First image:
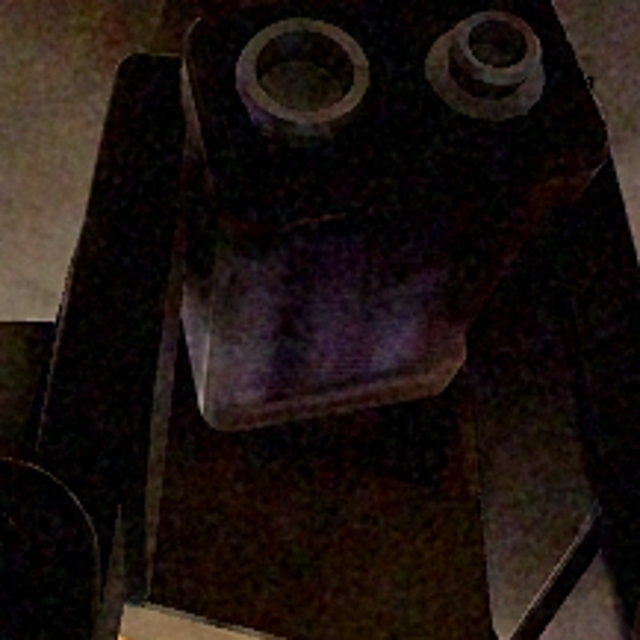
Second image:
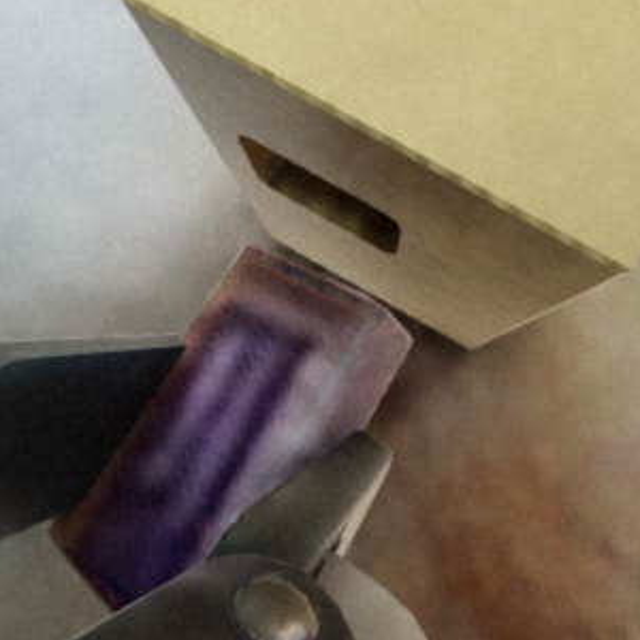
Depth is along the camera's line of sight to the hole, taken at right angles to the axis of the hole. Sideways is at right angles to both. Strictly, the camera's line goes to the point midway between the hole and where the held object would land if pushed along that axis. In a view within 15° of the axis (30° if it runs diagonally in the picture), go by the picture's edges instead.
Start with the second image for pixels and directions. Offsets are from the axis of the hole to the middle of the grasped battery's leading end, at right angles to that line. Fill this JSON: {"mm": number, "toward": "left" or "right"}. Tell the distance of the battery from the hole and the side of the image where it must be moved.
{"mm": 8.5, "toward": "left"}
